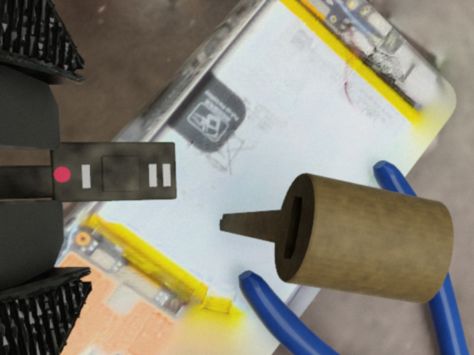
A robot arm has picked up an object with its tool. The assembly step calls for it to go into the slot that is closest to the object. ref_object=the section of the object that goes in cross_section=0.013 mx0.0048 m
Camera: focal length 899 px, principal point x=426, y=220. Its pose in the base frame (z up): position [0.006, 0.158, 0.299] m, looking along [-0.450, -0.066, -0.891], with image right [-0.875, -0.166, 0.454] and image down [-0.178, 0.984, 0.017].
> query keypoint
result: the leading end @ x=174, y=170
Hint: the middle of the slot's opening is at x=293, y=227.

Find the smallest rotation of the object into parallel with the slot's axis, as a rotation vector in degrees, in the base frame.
[0, -1, -12]
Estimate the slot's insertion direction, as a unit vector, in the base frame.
[-1.00, 0.00, 0.00]
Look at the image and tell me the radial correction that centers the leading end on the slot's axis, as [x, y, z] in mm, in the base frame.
[0.0, 7.7, -2.5]
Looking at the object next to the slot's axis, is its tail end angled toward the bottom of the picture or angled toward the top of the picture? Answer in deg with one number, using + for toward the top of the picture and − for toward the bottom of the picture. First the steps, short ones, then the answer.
Leading end at x=174, y=170
30 mm back along its center line: x=31, y=172
If it were straight, that would be at x=33, y=142
The difference has a component of 30.5 px toward the bottom of the picture
At about 4.69 px/mm, that's 30.5 / 4.69 = 6.5 mm
Its tail end leans asin(6.5 / 30) = 13° that way, so its leading end points toward the top of the picture
=> -13
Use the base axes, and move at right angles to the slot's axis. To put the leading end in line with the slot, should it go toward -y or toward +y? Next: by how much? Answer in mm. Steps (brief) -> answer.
Move toward the bottom of the picture ≈ 7.8 mm, along [0.00, 1.00, -0.05]
Move further from the camera ≈ 2.1 mm, along [0.00, -0.05, -1.00]
y: 7.8 × 1.0 + 2.1 × -0.05 = 7.7 mm
=> 7.7 mm +y
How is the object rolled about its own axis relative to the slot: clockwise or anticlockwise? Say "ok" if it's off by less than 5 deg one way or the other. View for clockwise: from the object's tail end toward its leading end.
ok
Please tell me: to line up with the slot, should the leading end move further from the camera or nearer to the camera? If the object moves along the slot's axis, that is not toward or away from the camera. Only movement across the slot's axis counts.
further
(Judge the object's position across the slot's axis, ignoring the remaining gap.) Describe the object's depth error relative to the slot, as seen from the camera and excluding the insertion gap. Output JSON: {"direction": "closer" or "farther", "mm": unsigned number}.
{"direction": "closer", "mm": 2.1}
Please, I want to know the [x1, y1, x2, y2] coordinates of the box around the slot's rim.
[283, 195, 302, 259]
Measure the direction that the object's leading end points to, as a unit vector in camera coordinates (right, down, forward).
[0.90, -0.04, 0.44]
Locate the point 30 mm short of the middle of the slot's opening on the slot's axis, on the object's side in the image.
x=170, y=204
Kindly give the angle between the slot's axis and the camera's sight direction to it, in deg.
71
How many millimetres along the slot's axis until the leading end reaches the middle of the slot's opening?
31.0 mm
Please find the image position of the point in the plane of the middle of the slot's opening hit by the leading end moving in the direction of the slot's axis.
x=302, y=196
